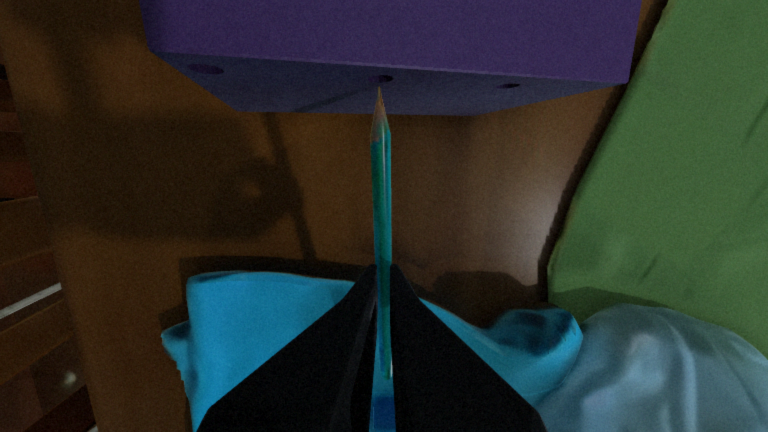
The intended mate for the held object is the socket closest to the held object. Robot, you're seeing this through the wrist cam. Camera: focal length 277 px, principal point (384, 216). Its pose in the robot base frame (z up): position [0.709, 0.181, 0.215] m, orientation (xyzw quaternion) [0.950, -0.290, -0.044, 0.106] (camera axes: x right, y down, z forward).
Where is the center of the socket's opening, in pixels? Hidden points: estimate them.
(380, 79)

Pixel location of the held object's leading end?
(379, 86)

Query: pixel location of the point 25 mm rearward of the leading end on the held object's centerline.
(381, 169)

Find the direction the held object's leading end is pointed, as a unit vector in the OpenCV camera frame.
[-0.02, -0.89, -0.46]

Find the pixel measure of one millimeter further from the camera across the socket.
0.9

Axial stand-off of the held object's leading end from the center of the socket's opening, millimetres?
0.9 mm

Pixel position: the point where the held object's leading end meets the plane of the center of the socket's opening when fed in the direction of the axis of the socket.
(379, 83)

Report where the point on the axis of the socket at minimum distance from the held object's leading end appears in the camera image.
(380, 82)

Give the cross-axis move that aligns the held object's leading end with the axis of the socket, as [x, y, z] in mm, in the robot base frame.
[0.4, -0.3, 4.7]

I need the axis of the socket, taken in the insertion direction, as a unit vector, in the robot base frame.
[0.54, 0.84, 0.00]

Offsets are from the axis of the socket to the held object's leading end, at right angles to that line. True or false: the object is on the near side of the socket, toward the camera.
False

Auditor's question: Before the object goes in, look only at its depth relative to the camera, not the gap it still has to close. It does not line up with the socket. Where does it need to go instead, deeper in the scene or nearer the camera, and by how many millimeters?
Nearer the camera, 4.7 mm

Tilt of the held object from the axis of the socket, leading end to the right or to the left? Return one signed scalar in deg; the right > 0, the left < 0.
-0.1

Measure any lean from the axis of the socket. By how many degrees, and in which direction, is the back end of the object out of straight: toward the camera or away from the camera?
14.1°, away from the camera

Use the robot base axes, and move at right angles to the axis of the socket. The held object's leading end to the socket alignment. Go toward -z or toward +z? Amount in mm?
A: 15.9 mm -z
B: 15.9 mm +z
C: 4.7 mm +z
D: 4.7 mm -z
C
